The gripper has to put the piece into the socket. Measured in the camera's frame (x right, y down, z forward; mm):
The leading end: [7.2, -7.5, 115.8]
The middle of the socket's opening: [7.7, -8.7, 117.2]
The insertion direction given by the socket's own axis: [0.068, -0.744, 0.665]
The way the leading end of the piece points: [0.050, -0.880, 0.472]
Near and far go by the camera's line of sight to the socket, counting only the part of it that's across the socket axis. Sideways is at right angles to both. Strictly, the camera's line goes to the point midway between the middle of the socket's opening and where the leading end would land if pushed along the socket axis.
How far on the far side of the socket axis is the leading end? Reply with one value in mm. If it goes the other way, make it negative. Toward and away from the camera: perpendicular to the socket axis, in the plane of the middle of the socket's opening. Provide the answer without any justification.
-0.2
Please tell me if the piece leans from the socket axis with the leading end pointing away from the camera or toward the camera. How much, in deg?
toward, 14 deg
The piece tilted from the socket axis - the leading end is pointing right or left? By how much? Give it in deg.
left, 1 deg
